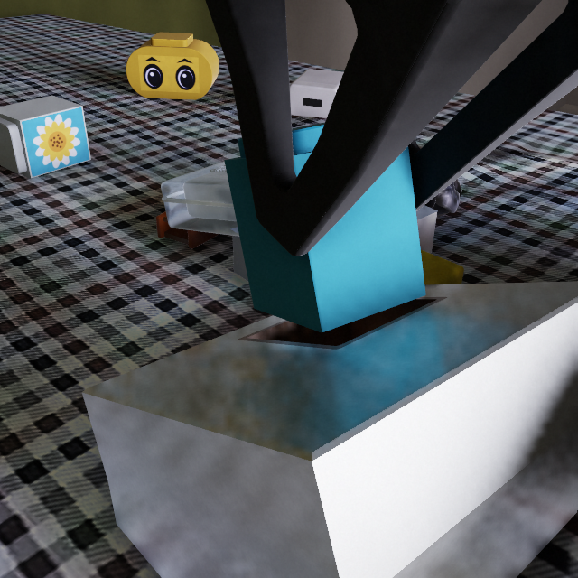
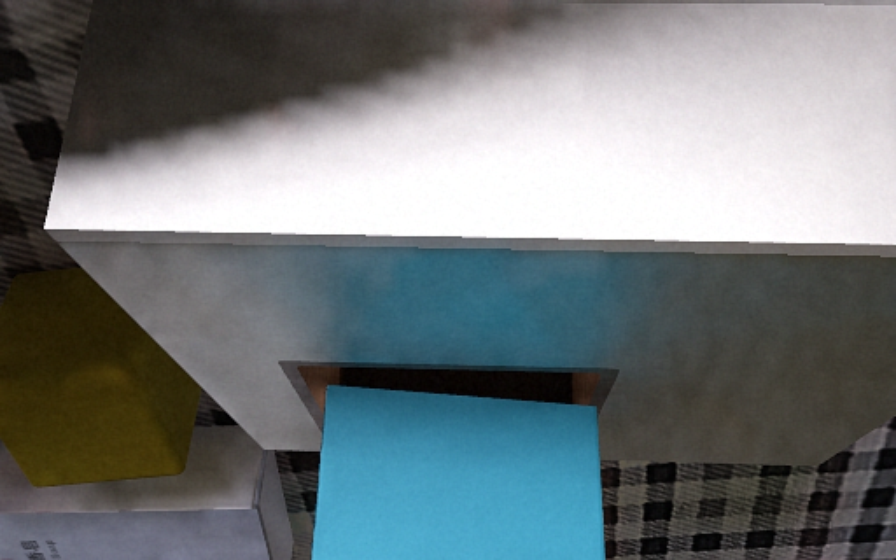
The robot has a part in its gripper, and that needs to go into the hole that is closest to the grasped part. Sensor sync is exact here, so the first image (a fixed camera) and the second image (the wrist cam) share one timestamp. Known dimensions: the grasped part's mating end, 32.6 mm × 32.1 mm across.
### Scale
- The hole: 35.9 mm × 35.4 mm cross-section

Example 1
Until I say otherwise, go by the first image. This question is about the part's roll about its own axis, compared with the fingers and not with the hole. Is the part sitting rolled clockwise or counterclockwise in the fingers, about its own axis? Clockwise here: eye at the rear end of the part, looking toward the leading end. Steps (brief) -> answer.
Across its leading end, its midline runs from (283, 321) to (385, 285)
Square in the fingers, that would run from (288, 322) to (381, 284)
So it's rolled about 7° clockwise
Answer: clockwise
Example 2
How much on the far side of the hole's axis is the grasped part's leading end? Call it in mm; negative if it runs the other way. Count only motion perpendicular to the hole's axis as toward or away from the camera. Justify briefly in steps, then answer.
The first image: leading end at (337, 302), hole at (340, 318)
The second image: leading end at (447, 439), hole at (450, 408)
Let g be the gap along the axis, d the offset away from the first image's camera, and s the offset to the right in the first image
s ≈ 0.2 mm
In the first image it looks 4.2 mm out along the axis: 0.98 g + 0.22 d = 4.2
In the second image it looks -0.3 mm across the axis (right is positive): -0.63 d - 0.78 s = -0.3
Solving: g = 4.2 mm, d = 0.2 mm
Answer: 0.2
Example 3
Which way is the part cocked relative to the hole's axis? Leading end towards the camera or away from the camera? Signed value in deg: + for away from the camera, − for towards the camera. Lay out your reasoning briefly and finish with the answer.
If it were straight, the part would be seen about 79° from end-on
It's seen about 73° from end-on
Its rear end leans 79 - 73 = 6° towards the camera, so its leading end points away from the camera
Answer: 6
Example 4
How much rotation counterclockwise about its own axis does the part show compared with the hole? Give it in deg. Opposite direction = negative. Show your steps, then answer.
Across its leading end, its midline runs from (283, 321) to (385, 285)
Matched to the hole, that would run from (289, 322) to (379, 284)
So it's rolled about 8° clockwise
Answer: -8
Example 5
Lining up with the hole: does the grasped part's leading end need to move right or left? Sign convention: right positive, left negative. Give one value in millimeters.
-0.2
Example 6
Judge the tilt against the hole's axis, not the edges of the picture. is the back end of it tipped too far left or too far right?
right
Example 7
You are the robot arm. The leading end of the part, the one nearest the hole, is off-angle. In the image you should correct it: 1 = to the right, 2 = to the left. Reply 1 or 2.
1
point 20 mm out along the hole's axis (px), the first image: (323, 241)
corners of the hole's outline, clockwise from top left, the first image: (244, 338), (341, 298), (439, 298), (338, 345)
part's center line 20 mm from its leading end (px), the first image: (326, 224)
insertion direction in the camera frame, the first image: [0.22, 0.96, 0.16]
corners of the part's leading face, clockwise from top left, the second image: (322, 383), (598, 403), (546, 483), (324, 469)
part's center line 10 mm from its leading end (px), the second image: (444, 515)
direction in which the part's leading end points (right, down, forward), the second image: [0.03, -0.87, 0.48]
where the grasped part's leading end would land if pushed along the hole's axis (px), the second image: (448, 408)
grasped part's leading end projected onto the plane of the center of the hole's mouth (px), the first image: (340, 318)
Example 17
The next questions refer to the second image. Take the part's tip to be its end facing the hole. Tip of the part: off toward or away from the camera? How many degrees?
Away, 7°
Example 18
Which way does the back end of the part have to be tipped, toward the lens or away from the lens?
Away from the lens
